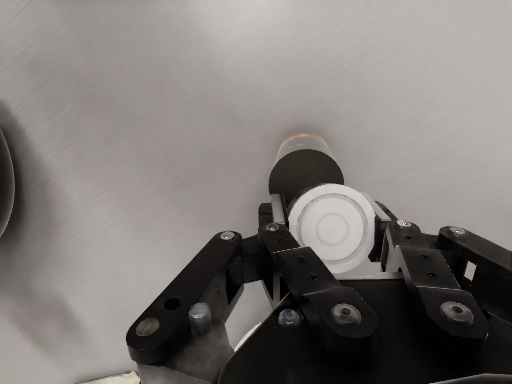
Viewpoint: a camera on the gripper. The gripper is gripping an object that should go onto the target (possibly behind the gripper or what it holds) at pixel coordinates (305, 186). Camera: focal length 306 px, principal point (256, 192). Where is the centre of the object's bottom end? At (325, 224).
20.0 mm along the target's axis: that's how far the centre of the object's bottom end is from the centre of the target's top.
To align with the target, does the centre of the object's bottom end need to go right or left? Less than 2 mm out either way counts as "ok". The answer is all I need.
Left
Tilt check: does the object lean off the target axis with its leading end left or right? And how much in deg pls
11° left
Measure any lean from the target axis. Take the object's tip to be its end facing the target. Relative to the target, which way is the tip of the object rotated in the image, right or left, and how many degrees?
Left, 11 degrees
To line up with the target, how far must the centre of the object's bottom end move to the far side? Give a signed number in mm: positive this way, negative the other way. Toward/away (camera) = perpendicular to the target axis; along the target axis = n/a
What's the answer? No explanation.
-15
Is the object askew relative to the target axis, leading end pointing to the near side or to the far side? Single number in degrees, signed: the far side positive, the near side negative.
12
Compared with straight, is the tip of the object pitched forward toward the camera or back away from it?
The tip is pitched back away from the camera.
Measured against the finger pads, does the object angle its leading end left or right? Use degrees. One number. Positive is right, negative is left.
-1
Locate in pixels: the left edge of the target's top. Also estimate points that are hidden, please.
(268, 191)
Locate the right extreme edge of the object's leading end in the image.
(366, 218)
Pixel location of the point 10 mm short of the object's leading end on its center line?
(330, 228)
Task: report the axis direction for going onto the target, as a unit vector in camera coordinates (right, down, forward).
[0.13, -0.30, 0.94]
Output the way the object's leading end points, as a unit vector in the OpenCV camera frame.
[-0.02, -0.07, 1.00]
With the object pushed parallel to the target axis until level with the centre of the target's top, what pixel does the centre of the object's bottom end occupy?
(322, 209)
